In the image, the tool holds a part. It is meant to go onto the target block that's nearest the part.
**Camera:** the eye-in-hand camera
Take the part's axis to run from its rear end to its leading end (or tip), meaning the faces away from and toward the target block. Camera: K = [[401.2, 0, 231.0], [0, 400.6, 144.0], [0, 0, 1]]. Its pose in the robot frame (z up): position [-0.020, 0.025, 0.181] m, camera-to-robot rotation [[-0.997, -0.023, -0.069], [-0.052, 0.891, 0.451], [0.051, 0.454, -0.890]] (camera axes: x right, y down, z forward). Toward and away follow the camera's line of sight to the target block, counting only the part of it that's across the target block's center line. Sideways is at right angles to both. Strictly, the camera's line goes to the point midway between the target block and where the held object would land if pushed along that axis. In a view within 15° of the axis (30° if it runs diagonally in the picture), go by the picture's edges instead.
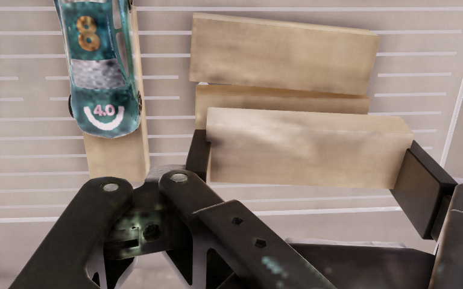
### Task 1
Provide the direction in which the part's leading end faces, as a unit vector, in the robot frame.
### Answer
[-0.03, -0.06, -1.00]
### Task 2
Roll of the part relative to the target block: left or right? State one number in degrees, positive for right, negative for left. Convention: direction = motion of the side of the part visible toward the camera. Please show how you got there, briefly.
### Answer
Across its leading end, its midline runs from (206, 135) to (391, 143)
Matched to the target block, that would run from (206, 136) to (391, 142)
So it's rolled about 1° right
Final answer: 1
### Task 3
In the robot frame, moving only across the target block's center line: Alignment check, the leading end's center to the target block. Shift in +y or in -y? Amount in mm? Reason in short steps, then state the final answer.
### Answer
Move right ≈ -4.8 mm, along [-0.89, -0.46, 0.00]
Move away from the camera ≈ -1.6 mm, along [-0.46, 0.89, 0.00]
y: -4.8 × -0.46 + -1.6 × 0.89 = 0.8 mm
Final answer: +y, 0.8 mm
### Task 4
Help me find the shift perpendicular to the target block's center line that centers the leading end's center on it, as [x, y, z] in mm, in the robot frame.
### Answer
[5.0, 0.8, 0.0]
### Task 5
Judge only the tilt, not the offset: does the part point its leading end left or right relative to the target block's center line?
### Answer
Right
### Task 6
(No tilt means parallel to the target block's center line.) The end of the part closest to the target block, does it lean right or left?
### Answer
It leans right.
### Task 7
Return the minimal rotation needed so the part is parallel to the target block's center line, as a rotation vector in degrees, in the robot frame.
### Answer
[4, -1, 0]
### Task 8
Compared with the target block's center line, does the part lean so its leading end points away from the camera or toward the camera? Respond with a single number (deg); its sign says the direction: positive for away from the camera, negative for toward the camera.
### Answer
-2
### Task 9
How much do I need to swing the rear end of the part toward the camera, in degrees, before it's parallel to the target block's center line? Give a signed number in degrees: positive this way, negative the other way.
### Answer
2
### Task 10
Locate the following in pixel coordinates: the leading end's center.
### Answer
(300, 139)
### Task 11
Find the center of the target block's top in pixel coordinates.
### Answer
(281, 125)
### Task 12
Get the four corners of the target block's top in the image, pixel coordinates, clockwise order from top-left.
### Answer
(195, 95), (371, 100), (359, 153), (195, 149)
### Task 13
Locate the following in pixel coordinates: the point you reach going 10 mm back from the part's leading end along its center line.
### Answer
(304, 152)
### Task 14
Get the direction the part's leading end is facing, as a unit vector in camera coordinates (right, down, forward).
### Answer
[-0.02, -0.51, 0.86]
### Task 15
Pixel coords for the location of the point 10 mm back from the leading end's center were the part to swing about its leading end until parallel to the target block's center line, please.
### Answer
(305, 151)
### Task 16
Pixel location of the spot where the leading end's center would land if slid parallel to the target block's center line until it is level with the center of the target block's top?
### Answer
(293, 124)
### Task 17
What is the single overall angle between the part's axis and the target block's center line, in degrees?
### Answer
4 degrees
